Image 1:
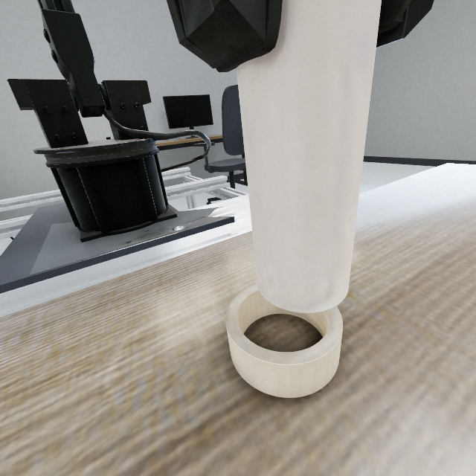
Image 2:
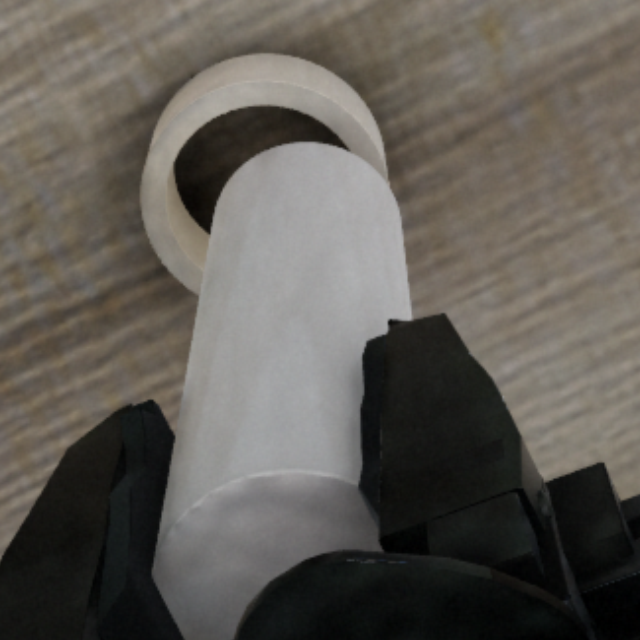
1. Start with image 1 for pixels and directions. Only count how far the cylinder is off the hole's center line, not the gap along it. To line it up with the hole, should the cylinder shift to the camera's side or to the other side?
the camera's side
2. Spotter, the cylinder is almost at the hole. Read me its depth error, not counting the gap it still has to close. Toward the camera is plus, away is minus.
-1.8 mm
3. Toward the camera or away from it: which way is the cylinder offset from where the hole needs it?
Away
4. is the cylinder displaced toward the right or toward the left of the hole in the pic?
toward the right
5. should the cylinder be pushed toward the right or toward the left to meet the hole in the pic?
toward the left
